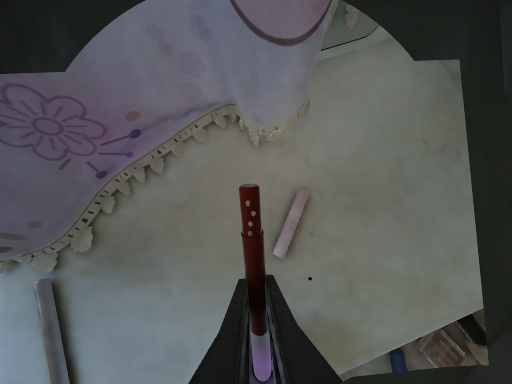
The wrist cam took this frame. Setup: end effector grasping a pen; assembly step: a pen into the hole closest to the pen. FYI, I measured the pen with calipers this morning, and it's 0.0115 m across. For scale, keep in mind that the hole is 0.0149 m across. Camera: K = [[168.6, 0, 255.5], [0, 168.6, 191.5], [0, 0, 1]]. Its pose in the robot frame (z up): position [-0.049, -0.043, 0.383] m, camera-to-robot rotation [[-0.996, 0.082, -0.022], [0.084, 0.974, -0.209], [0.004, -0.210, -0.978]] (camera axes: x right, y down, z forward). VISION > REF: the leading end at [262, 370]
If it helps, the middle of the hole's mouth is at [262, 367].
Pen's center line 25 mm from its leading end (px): [260, 344]
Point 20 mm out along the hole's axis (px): [260, 350]
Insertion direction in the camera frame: [0.07, 0.93, 0.36]
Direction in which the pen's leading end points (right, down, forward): [0.06, 0.96, 0.28]
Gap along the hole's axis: 3.4 mm
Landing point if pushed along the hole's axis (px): [262, 373]
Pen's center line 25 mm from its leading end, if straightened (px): [260, 348]
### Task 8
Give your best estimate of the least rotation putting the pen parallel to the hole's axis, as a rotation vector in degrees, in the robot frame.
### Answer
[-4, 0, 1]
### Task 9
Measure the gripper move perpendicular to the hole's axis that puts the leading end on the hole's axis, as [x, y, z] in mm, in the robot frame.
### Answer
[0.2, -1.7, -2.6]
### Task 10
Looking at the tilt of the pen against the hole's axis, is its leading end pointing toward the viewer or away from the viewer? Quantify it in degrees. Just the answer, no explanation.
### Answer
4 degrees toward
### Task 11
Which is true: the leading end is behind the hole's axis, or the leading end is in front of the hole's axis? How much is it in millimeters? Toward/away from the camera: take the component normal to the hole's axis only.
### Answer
3.1 mm in front
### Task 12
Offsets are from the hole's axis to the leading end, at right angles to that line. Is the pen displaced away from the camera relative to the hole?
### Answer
No
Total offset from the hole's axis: 3.1 mm
